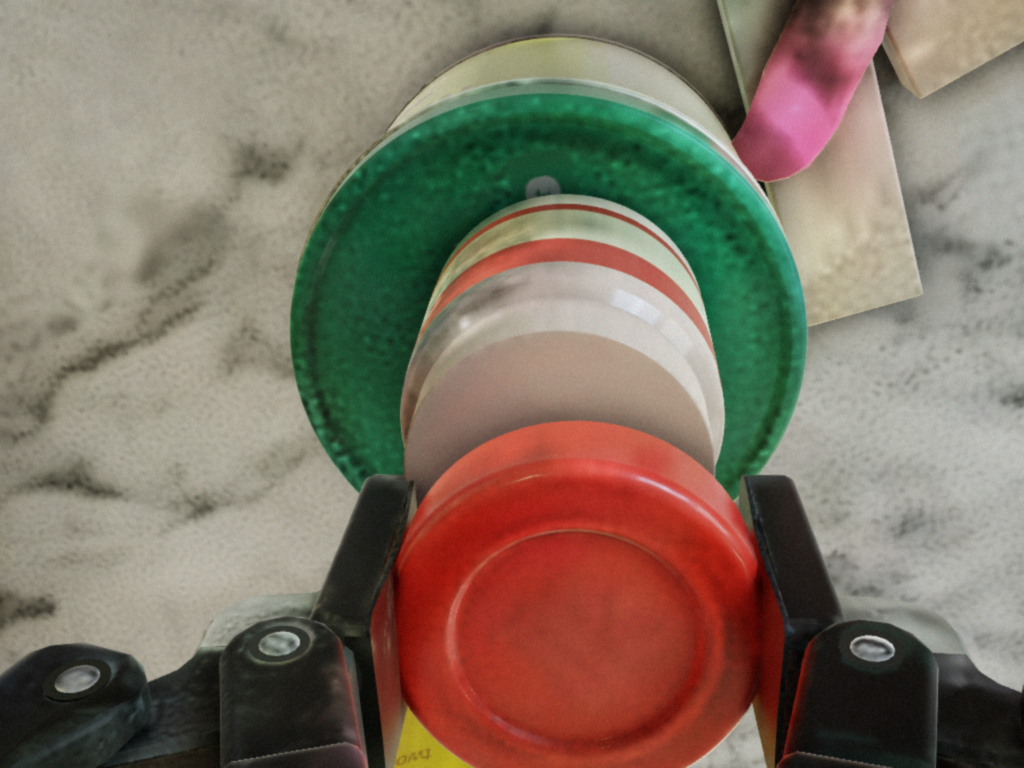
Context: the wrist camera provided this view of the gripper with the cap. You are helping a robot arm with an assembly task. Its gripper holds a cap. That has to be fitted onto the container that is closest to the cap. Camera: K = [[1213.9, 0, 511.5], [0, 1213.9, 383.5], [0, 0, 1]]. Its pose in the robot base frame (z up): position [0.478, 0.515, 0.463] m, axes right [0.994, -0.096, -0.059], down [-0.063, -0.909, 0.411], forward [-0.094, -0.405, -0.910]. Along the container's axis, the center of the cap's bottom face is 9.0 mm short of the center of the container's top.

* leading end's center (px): (577, 583)
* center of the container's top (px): (558, 475)
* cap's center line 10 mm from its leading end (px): (575, 627)
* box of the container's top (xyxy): [403, 329, 716, 604]
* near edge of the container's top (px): (562, 328)
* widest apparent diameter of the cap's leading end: 355 px
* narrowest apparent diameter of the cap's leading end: 309 px
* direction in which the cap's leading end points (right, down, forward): [0.07, -0.35, 0.93]
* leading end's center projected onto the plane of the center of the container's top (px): (578, 544)
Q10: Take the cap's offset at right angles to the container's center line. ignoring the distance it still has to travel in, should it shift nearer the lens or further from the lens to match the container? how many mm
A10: nearer the lens, 10.2 mm
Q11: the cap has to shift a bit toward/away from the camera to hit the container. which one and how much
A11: toward, 10.2 mm
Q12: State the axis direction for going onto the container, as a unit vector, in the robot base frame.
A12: [0.00, 0.00, -1.00]
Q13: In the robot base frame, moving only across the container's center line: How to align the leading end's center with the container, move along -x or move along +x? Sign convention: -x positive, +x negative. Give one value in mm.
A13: 1.7
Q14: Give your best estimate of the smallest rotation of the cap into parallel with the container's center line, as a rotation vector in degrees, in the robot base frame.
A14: [4, 0, 0]
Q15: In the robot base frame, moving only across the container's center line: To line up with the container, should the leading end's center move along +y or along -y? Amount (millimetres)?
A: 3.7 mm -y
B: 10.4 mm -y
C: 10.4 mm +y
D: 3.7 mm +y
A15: C
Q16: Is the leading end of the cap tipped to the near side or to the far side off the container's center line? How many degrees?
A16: far side, 4°
